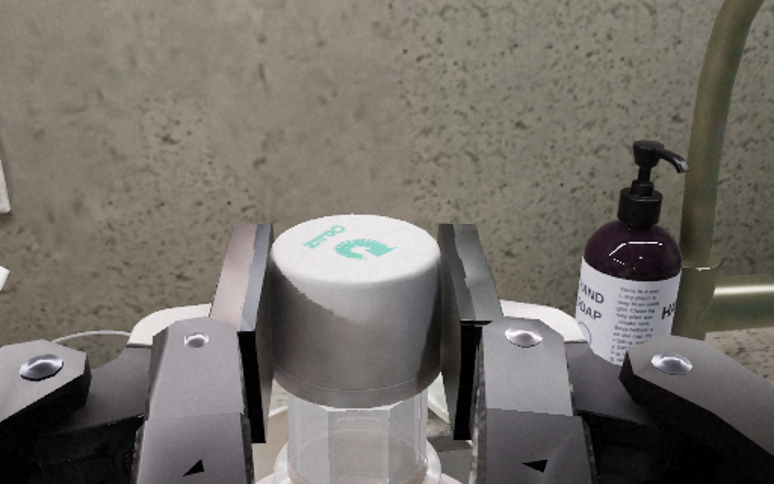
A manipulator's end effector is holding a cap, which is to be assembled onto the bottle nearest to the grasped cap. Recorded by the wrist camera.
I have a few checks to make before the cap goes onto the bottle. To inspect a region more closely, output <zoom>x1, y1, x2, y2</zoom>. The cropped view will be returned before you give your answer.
<zoom>220, 224, 480, 484</zoom>
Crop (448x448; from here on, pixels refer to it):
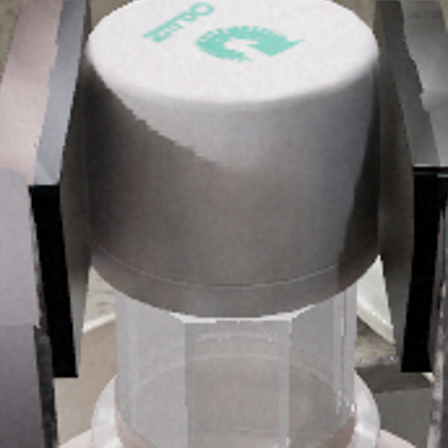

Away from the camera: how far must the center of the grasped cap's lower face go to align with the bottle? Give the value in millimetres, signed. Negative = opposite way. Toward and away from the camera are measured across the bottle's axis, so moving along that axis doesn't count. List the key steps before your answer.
Lower end at (232, 230), bottle at (236, 251)
Gap along the axis ≈ 1.1 mm
Pushed straight on, it lands at (232, 238)
Its miss has a component of 12.6 px further from the camera
Scale that way ≈ 5.06 px/mm
Offset = 12.6 / 5.06 = 2.5 mm
=> -2.5

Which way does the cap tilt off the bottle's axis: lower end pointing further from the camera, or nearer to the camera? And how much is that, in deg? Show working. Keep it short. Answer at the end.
Lower end at (232, 230)
20 mm back along its center line: (232, 64)
If it were straight, that would be at (232, 63)
The difference has a component of 1.2 px nearer to the camera
At about 4.16 px/mm, that's 1.2 / 4.16 = 0.3 mm
Its tail end leans asin(0.3 / 20) = 1° that way, so its lower end points further from the camera
=> Further, 1 deg
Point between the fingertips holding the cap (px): (232, 77)
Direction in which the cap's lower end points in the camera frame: [-0.01, 0.91, 0.42]
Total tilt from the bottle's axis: 1 deg
